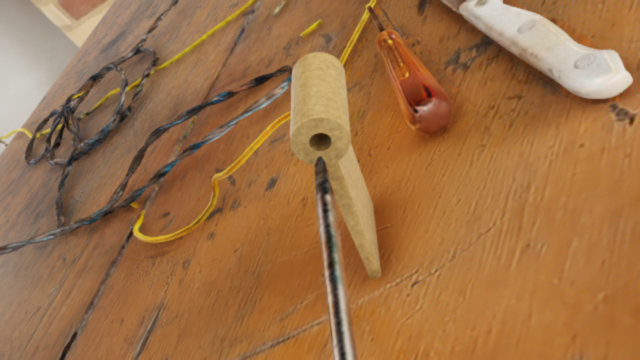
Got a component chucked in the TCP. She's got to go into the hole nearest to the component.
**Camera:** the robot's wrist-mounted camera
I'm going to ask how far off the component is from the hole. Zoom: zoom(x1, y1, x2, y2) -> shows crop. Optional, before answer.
zoom(260, 110, 370, 220)
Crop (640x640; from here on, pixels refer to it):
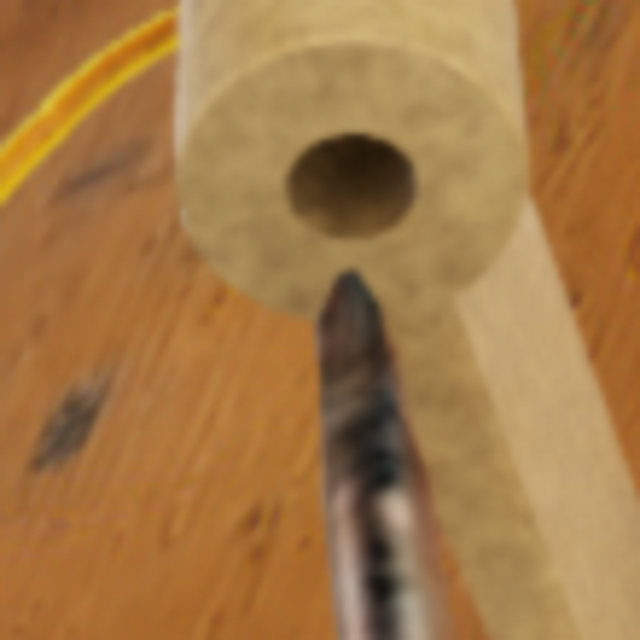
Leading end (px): [349, 275]
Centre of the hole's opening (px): [352, 187]
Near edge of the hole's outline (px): [350, 133]
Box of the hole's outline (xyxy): [286, 133, 417, 239]
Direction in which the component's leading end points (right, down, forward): [-0.08, -0.64, 0.76]
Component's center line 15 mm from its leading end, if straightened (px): [354, 459]
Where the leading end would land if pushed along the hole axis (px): [346, 187]
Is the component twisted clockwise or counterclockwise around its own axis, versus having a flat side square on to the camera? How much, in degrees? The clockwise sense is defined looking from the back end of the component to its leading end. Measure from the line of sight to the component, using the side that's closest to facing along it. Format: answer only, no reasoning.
Counterclockwise, 12 degrees
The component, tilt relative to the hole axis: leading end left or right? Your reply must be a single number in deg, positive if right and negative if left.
-4
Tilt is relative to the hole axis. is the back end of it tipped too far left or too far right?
right
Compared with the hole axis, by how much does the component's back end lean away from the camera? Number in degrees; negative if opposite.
2
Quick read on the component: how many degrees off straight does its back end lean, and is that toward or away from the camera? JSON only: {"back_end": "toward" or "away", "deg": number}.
{"back_end": "away", "deg": 2}
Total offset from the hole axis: 0.3 mm
